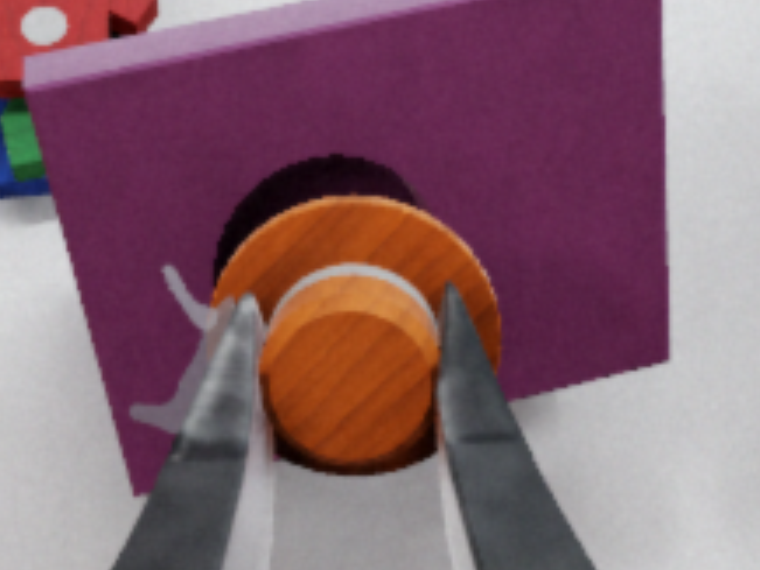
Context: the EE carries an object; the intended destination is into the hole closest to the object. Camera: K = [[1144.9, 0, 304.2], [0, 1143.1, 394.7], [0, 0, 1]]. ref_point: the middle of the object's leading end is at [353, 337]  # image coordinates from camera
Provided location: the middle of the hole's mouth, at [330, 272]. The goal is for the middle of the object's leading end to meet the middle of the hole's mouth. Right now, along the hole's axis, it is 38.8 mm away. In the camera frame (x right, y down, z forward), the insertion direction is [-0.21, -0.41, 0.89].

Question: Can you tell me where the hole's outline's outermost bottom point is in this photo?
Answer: [329, 379]
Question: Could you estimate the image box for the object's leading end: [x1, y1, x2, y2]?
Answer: [209, 194, 499, 467]
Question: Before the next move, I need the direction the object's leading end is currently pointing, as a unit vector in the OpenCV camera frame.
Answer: [0.06, -0.40, 0.92]
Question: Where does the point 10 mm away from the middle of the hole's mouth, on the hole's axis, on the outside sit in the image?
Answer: [345, 293]
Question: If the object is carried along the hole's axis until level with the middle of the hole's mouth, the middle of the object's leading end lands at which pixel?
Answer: [290, 246]
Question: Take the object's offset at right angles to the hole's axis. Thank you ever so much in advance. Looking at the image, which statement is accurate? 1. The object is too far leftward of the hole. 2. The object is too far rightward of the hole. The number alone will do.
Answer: 1
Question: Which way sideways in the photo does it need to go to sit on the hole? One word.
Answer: right
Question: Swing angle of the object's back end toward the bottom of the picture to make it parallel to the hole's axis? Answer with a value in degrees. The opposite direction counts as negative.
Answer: 1
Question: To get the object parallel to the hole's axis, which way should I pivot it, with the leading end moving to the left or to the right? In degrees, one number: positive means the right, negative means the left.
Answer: -16
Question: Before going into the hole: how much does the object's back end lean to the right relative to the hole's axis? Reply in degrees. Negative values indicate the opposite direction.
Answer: -16
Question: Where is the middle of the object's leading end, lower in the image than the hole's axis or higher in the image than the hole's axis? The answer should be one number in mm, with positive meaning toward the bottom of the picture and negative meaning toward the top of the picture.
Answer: -4.6
